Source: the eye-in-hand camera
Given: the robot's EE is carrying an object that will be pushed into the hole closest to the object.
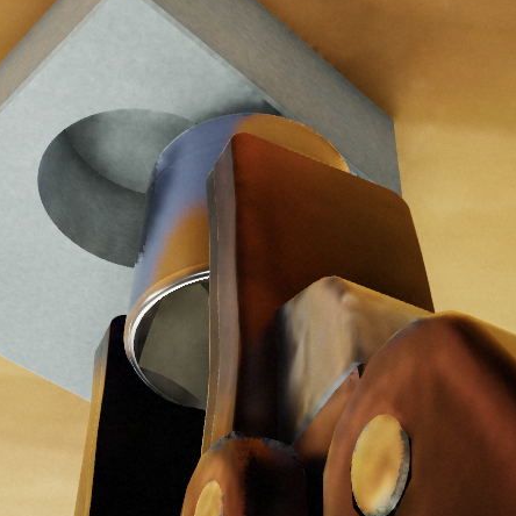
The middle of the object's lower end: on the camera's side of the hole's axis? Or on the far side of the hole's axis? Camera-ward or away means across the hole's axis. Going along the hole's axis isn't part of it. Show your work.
Leading end at (251, 188), hole at (147, 196)
Gap along the axis ≈ 2.2 mm
Pushed straight in, it lands at (252, 177)
Its miss has a component of 32.6 px towards the camera
Scale that way ≈ 5.42 px/mm
Offset = 32.6 / 5.42 = 6.0 mm
So: camera's side
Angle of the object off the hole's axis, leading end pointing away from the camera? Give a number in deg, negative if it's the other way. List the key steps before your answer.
Leading end at (251, 188)
10 mm back along its center line: (250, 240)
If it were straight, that would be at (247, 242)
The difference has a component of 1.4 px towards the camera
At about 5.64 px/mm, that's 1.4 / 5.64 = 0.2 mm
Its tail end leans asin(0.2 / 10) = 1° that way, so its leading end points away from the camera
So: 1
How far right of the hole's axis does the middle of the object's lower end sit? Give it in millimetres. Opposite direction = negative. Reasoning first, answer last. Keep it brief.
Leading end at (251, 188), hole at (147, 196)
Gap along the axis ≈ 2.2 mm
Pushed straight in, it lands at (252, 177)
Its miss has a component of 101.4 px right
Scale that way ≈ 7.33 px/mm
Offset = 101.4 / 7.33 = 13.8 mm
So: 13.8
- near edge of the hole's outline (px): (154, 110)
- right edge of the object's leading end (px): (349, 200)
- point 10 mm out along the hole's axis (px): (137, 248)
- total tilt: 2°
